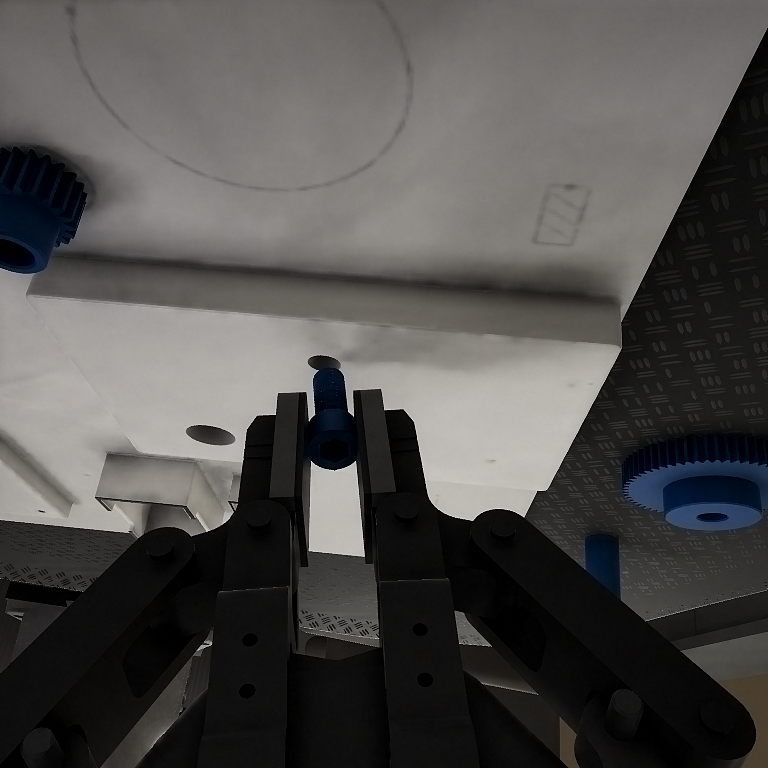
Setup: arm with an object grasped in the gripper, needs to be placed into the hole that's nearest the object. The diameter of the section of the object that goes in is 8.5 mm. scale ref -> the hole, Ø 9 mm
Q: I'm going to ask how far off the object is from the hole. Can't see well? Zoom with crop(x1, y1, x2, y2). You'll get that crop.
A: crop(230, 320, 410, 500)
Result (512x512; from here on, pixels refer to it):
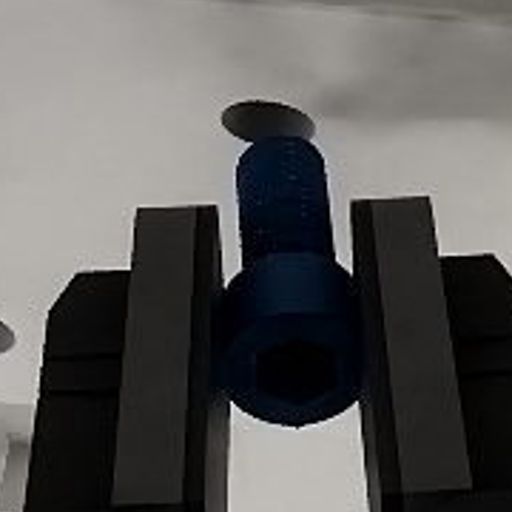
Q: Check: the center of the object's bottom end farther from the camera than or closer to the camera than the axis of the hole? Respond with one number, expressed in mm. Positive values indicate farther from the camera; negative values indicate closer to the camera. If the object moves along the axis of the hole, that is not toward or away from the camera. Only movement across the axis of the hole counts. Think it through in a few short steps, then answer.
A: Leading end at (280, 167), hole at (268, 125)
Gap along the axis ≈ 6.6 mm
Pushed straight in, it lands at (289, 105)
Its miss has a component of 23.5 px closer to the camera
Scale that way ≈ 4.97 px/mm
Offset = 23.5 / 4.97 = 4.7 mm
Final answer: -4.7
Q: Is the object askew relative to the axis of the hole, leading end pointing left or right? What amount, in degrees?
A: Left, 8 degrees
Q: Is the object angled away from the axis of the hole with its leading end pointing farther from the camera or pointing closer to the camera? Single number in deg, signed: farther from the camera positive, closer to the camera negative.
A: 28
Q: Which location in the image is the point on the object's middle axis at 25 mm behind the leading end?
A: (293, 343)
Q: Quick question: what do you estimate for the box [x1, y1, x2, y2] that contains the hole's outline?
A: [221, 102, 314, 147]
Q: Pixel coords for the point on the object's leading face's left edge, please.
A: (235, 163)
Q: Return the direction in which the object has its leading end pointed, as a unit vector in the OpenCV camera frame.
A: [-0.10, -0.60, 0.80]
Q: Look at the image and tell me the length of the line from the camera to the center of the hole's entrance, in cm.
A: 21.7 cm
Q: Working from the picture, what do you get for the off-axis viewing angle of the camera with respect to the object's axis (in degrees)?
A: 36 degrees
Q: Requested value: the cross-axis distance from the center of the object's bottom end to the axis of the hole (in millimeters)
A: 5.0 mm
